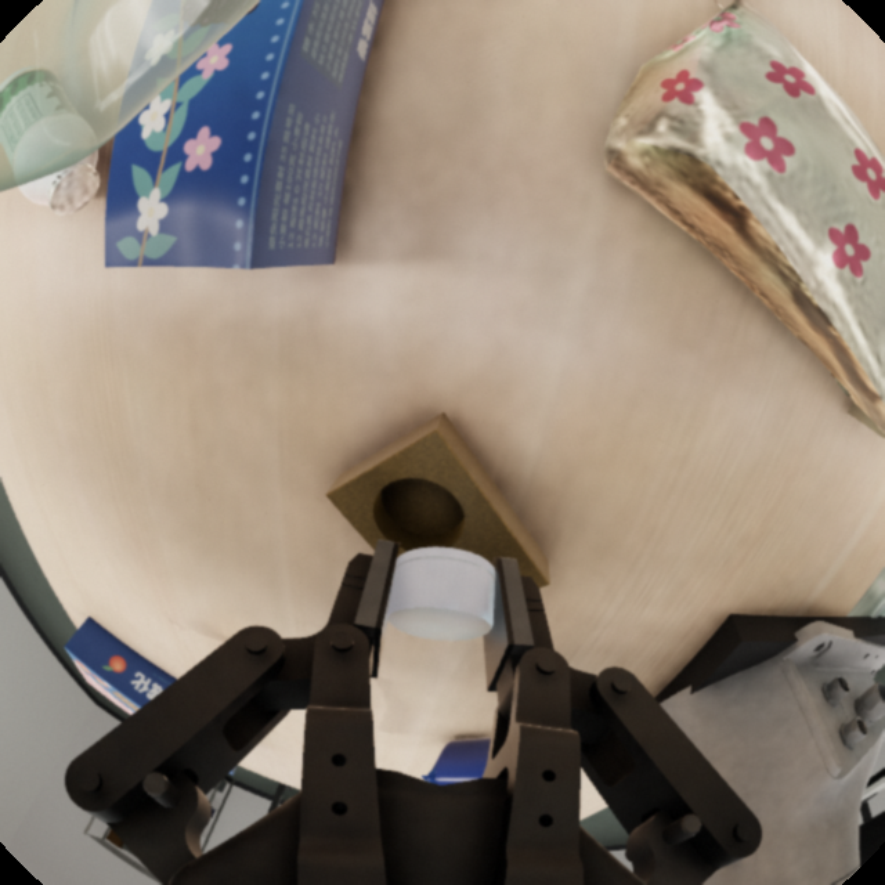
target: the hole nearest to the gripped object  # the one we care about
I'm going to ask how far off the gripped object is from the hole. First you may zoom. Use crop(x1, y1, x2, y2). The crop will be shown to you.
crop(340, 330, 660, 650)
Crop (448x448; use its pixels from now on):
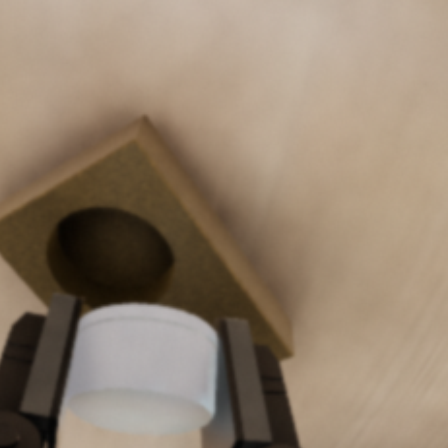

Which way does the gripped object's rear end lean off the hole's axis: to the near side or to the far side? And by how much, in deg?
19° to the far side

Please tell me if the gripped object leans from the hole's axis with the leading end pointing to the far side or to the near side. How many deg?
19° to the near side

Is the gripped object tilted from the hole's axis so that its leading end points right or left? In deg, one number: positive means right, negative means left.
-7

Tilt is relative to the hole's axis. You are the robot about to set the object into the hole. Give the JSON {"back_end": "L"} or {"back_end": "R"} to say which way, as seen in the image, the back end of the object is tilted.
{"back_end": "R"}
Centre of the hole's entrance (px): (109, 263)
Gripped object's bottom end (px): (146, 337)
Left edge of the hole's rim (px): (46, 245)
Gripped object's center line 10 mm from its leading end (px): (142, 380)
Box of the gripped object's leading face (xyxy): [76, 303, 217, 365]
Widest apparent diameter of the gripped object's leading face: 142 px
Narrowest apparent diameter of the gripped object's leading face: 61 px
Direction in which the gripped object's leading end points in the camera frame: [0.09, -0.72, 0.69]
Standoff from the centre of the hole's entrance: 23.2 mm
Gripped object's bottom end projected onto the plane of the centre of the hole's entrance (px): (159, 273)
